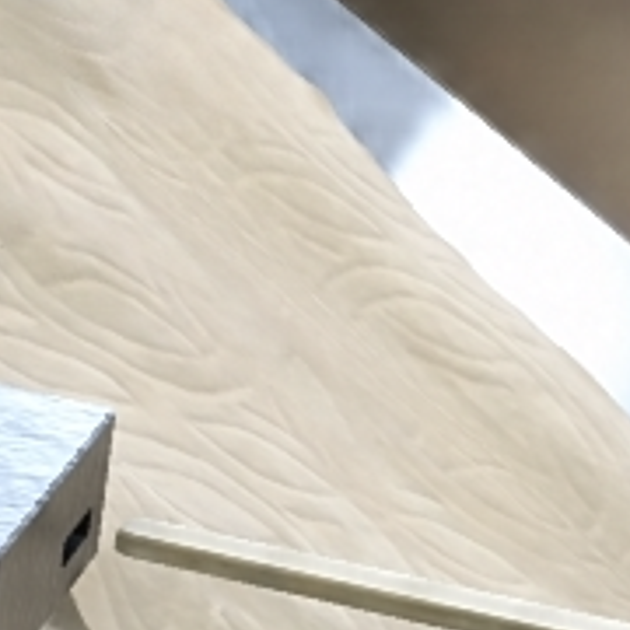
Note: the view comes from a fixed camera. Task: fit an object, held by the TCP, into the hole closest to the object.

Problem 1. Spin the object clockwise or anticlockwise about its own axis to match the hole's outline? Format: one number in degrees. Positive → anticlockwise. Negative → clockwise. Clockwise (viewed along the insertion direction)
10
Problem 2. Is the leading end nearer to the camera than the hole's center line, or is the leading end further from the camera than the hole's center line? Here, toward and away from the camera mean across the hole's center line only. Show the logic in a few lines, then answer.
Leading end at (120, 533), hole at (76, 537)
Gap along the axis ≈ 3.6 mm
Pushed straight in, it lands at (85, 526)
Its miss has a component of 6.6 px further from the camera
Scale that way ≈ 2.03 px/mm
Offset = 6.6 / 2.03 = 3.3 mm
Answer: further
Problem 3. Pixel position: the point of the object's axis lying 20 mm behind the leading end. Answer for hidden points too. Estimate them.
(310, 576)
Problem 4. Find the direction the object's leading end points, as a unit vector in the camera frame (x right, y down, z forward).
[-0.96, -0.21, 0.17]
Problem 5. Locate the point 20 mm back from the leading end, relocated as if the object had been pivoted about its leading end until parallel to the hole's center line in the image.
(310, 575)
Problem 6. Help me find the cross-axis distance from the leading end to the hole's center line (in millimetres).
3.5
